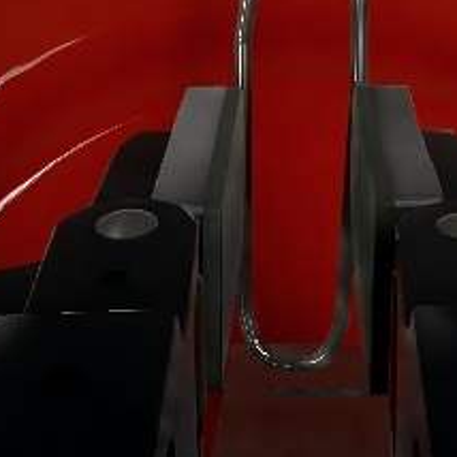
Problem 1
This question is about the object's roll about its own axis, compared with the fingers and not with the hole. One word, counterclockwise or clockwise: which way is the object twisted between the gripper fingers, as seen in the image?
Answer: clockwise
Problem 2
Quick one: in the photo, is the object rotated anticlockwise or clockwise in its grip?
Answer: It's rotated clockwise in its grip.
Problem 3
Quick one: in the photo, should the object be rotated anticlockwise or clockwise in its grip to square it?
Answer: It should be rotated anticlockwise in its grip.
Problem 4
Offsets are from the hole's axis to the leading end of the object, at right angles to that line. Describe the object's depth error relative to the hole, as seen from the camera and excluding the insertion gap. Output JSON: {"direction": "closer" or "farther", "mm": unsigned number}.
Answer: {"direction": "closer", "mm": 7.8}
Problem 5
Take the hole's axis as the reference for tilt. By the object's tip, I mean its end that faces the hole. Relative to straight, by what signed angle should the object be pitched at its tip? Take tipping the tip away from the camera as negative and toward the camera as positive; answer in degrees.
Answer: +10°
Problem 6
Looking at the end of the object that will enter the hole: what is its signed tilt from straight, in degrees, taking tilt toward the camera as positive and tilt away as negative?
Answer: -10°
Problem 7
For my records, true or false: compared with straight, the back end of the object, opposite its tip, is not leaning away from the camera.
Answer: True
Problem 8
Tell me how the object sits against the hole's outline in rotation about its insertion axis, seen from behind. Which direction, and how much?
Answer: Clockwise, 16 degrees
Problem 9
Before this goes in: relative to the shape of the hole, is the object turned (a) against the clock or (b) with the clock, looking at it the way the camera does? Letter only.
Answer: b
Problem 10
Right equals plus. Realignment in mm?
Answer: 5.6 mm
